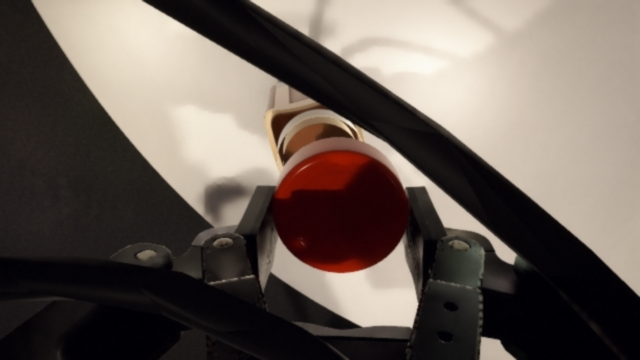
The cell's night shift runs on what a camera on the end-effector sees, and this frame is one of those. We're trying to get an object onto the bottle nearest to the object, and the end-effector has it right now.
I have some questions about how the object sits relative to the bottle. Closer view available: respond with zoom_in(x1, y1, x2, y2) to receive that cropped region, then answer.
zoom_in(230, 50, 470, 290)
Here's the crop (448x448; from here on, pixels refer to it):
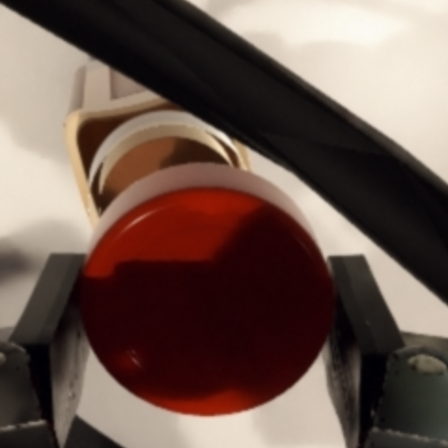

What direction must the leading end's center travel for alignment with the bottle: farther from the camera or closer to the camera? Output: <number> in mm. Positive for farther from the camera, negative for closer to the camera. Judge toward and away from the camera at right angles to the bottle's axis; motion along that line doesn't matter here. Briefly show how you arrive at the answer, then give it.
Leading end at [203, 275], bottle at [172, 208]
Gap along the axis ≈ 35.9 mm
Pushed straight on, it lands at [187, 213]
Its miss has a component of 8.3 px farther from the camera
Scale that way ≈ 4.15 px/mm
Offset = 8.3 / 4.15 = 2.0 mm
So: -2.0

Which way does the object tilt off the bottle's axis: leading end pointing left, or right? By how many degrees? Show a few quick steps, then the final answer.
Leading end at [203, 275]
10 mm back along its center line: [204, 298]
If it were straight, that would be at [209, 297]
The difference has a component of 4.5 px left
At about 5.64 px/mm, that's 4.5 / 5.64 = 0.8 mm
Its tail end leans asin(0.8 / 10) = 5° that way, so its leading end points right
So: right, 5°

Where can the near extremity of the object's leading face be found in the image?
[177, 164]

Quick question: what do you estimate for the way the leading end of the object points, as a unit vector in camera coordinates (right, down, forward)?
[0.01, -0.37, 0.93]

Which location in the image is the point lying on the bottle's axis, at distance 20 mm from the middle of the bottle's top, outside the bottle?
[179, 239]

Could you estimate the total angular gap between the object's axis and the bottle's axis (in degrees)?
5°
